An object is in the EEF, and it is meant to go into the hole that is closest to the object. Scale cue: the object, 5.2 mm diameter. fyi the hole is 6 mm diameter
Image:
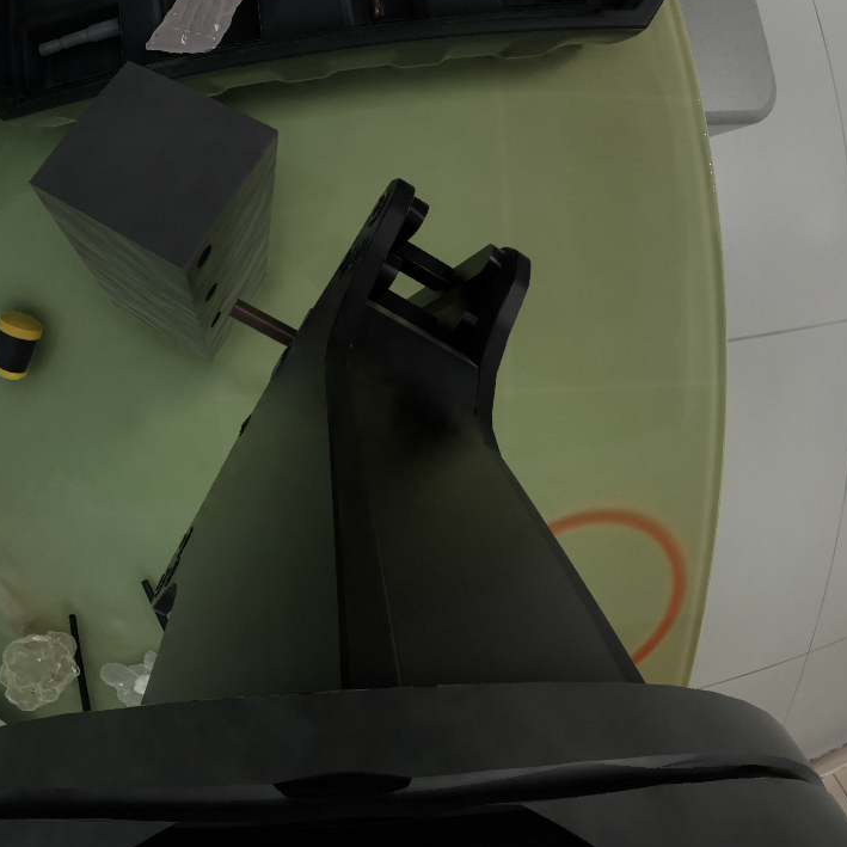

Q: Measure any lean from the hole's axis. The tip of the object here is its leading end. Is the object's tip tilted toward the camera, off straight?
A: Yes.
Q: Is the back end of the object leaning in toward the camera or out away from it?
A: away
